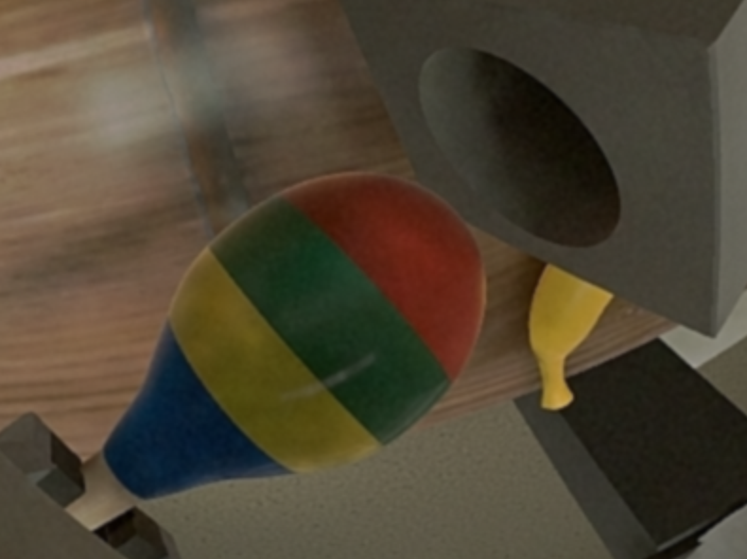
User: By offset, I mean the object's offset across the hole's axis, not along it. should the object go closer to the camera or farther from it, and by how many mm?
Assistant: closer to the camera, 4 mm
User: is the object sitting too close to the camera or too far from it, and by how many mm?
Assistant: too far from the camera, 4 mm
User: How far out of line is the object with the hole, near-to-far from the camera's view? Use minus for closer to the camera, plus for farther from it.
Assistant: +4 mm
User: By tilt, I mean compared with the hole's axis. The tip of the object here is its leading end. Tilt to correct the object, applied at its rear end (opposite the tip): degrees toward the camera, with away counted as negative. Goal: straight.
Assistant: 4.6°
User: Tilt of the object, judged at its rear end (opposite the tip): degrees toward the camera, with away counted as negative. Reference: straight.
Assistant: -4.6°
